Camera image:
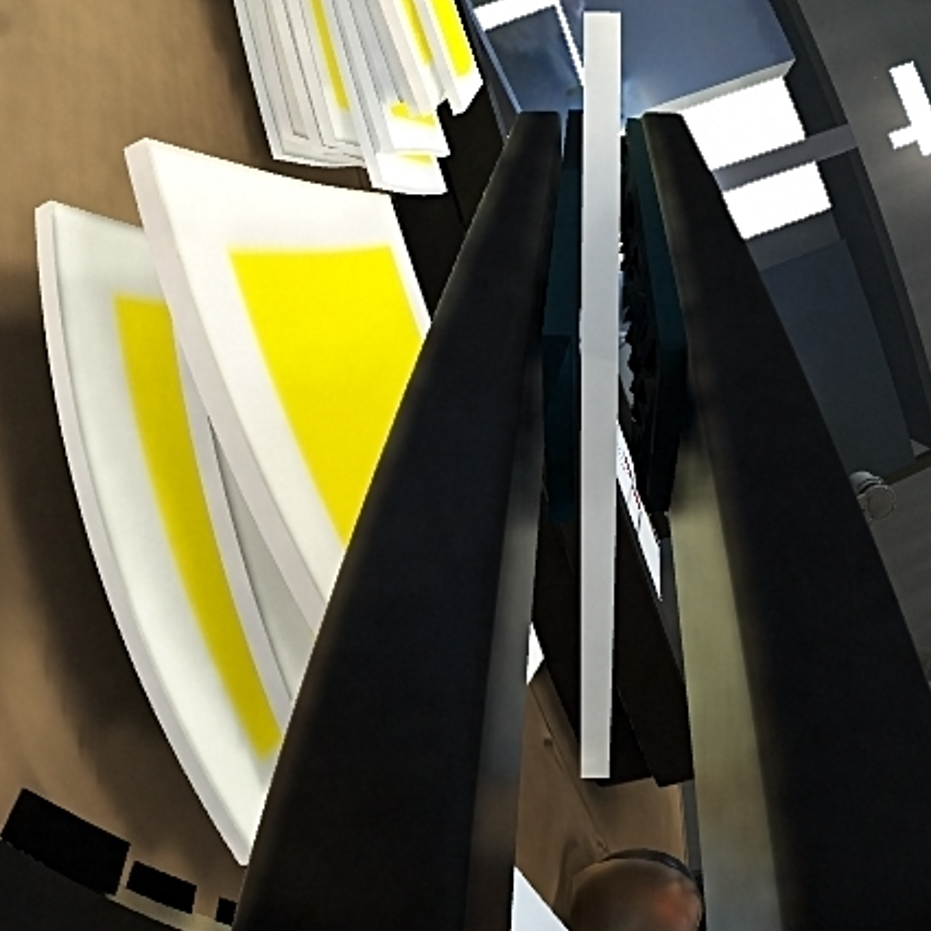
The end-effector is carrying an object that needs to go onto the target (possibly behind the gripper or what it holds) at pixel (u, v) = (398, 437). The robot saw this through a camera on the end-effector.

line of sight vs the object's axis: 89.4°
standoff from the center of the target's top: 38.7 mm
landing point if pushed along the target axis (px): [395, 434]
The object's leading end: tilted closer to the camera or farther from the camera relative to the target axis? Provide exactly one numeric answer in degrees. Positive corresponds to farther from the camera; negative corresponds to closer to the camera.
-4.8
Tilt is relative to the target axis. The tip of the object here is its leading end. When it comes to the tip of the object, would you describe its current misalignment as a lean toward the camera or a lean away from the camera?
Toward
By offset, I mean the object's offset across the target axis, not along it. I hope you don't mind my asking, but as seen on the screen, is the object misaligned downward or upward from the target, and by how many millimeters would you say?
Upward, 0.7 mm
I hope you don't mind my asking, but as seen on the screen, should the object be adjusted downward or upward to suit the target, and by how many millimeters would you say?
Downward, 0.7 mm
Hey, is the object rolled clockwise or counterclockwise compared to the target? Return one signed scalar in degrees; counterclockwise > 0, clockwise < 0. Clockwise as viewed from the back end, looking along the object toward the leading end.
2.0
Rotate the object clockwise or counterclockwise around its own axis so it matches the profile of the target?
clockwise
